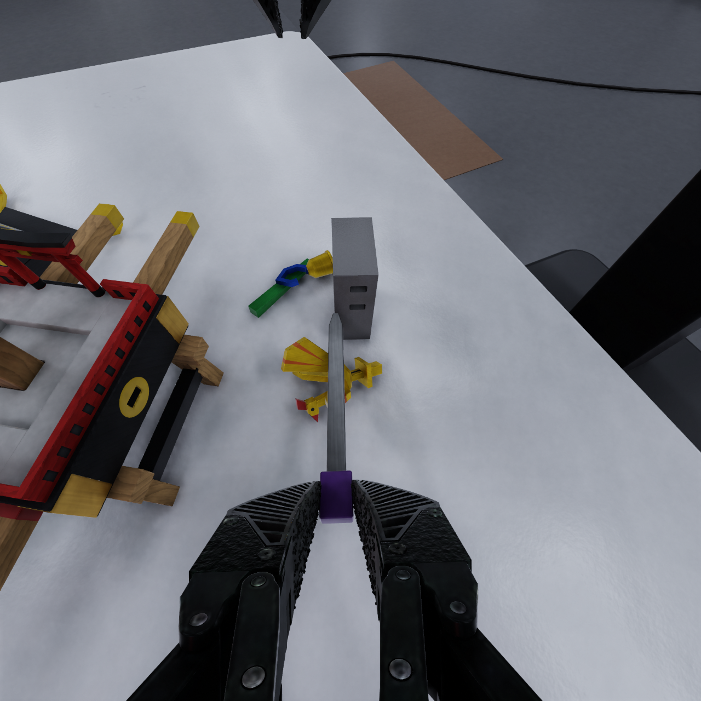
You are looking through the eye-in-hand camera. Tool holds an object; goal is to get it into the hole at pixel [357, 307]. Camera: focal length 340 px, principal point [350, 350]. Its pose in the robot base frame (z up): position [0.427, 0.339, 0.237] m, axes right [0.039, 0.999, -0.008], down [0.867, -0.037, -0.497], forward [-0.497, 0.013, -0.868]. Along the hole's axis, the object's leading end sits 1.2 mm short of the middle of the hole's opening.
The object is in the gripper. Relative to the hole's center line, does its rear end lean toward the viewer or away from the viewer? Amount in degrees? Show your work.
If it were straight, the object would be seen about 54° from end-on
It's seen about 45° from end-on
Its rear end leans 54 - 45 = 9° toward the viewer, so its leading end points away from the viewer
So: 9° toward
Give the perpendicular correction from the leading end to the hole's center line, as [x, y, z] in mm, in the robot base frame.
[-0.2, 15.6, 6.7]
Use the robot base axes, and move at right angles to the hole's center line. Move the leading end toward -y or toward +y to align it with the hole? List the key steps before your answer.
Move to the right ≈ 15.7 mm, along [-0.01, 1.00, 0.01]
Move away from the viewer ≈ -6.5 mm, along [0.00, 0.01, -1.00]
y: 15.7 × 1.0 + -6.5 × 0.01 = 15.6 mm
So: +y
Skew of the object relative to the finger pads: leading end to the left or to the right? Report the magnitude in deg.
0°
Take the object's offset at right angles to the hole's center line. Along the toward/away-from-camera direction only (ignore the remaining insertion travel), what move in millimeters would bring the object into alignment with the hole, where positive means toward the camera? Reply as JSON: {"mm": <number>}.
{"mm": 6.5}
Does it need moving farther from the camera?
No.
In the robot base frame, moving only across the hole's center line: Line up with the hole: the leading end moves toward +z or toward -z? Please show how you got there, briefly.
Move to the right ≈ 15.7 mm, along [-0.01, 1.00, 0.01]
Move away from the viewer ≈ -6.5 mm, along [0.00, 0.01, -1.00]
z: 15.7 × 0.01 + -6.5 × -1.0 = 6.7 mm
So: +z
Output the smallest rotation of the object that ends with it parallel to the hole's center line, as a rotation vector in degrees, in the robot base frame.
[0, 9, 1]
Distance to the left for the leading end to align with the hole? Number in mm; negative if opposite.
-15.7
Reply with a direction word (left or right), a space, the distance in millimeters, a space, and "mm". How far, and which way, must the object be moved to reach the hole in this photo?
right 15.7 mm
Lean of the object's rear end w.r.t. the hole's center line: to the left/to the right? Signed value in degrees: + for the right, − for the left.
-1
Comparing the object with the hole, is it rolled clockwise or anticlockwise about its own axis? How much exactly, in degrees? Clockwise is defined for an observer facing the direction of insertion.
Can't tell exactly from this view: somewhere between 22° clockwise and 5° anticlockwise. I'd look again from closer, or from another side.
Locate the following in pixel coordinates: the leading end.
[335, 315]
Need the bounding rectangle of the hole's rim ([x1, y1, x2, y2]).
[349, 304, 365, 310]
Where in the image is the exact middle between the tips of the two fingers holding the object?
[336, 494]
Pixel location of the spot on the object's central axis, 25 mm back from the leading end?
[335, 341]
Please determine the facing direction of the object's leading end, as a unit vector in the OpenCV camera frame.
[-0.03, -0.78, 0.63]
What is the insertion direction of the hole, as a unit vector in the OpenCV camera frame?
[-0.05, -0.87, 0.50]
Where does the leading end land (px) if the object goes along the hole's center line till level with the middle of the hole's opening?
[335, 313]
